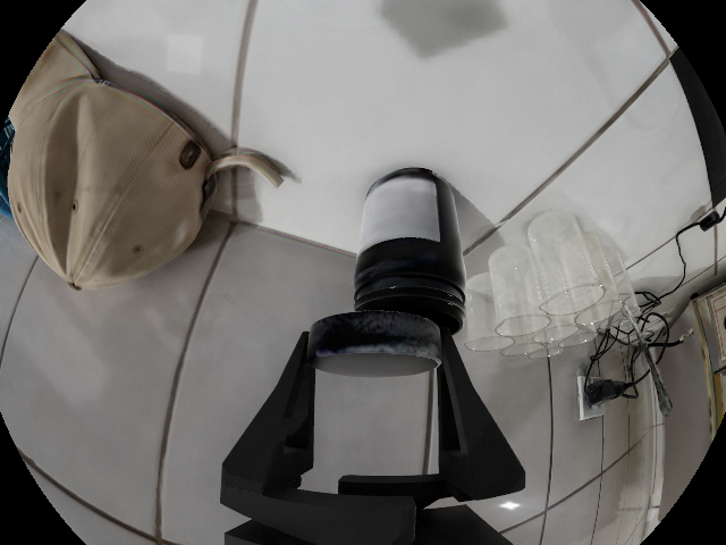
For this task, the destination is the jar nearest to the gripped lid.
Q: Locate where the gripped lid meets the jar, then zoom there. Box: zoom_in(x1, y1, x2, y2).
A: zoom_in(200, 160, 530, 490)
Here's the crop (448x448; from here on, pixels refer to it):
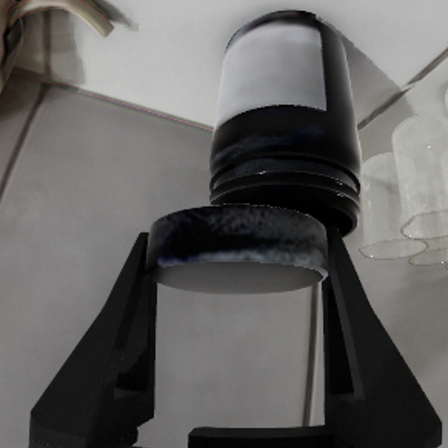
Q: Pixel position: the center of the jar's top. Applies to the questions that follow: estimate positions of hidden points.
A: (283, 228)
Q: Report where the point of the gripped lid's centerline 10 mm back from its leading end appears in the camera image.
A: (237, 264)
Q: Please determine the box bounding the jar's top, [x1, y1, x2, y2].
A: [209, 197, 357, 248]
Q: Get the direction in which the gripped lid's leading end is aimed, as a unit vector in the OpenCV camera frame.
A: [0.03, -0.85, 0.52]
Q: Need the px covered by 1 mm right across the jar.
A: 2.6
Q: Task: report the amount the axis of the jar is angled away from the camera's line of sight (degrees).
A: 70
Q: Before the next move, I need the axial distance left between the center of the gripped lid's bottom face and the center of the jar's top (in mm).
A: 6.6
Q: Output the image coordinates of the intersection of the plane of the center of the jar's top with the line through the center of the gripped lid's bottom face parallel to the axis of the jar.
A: (238, 221)
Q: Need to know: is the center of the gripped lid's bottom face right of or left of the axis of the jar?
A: Left
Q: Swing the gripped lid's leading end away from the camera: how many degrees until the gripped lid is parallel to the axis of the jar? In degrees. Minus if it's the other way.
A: 0
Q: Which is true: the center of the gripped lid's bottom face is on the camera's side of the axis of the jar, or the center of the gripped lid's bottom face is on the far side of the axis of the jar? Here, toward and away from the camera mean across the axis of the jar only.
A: Camera's side
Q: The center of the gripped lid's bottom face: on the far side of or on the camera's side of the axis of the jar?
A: Camera's side
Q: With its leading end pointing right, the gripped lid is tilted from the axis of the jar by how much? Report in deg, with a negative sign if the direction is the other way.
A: -4
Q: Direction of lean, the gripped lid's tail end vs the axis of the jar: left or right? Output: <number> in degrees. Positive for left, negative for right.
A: -4
